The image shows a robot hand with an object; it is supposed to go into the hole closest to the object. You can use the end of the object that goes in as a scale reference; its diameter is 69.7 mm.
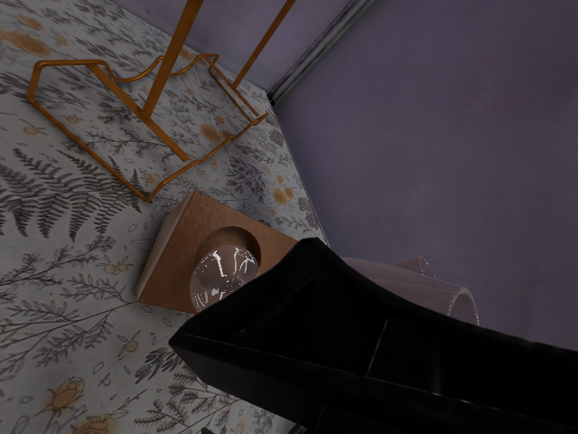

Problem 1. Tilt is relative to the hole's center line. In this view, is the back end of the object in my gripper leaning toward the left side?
No

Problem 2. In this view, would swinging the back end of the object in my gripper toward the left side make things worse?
No

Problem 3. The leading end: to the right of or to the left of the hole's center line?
Left

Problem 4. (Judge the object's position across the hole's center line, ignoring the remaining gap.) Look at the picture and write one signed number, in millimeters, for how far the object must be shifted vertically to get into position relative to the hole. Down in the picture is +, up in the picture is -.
-14 mm

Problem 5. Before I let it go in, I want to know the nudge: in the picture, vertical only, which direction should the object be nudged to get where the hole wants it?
Up
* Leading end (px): [228, 281]
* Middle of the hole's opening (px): [230, 260]
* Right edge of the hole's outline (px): [261, 256]
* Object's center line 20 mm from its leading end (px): [238, 286]
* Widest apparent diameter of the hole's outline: 71 px
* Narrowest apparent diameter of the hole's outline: 63 px

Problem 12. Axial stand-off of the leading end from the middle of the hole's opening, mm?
Hard to tell at this size: probably 23 to 49 mm. A closer look would settle it.
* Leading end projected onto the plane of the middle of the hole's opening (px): [220, 274]
